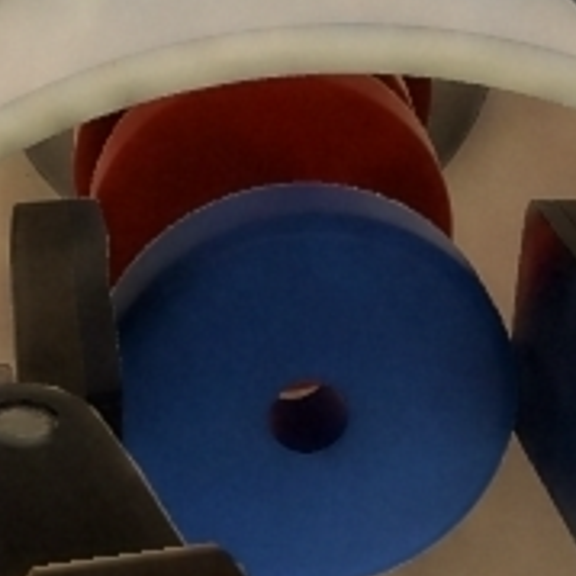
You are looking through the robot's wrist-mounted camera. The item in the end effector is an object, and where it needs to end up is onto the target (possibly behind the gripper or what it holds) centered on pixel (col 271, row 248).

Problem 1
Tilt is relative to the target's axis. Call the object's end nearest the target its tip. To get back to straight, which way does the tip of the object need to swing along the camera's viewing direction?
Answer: Toward the camera
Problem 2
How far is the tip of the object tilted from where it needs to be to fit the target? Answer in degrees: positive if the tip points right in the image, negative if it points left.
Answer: -5°
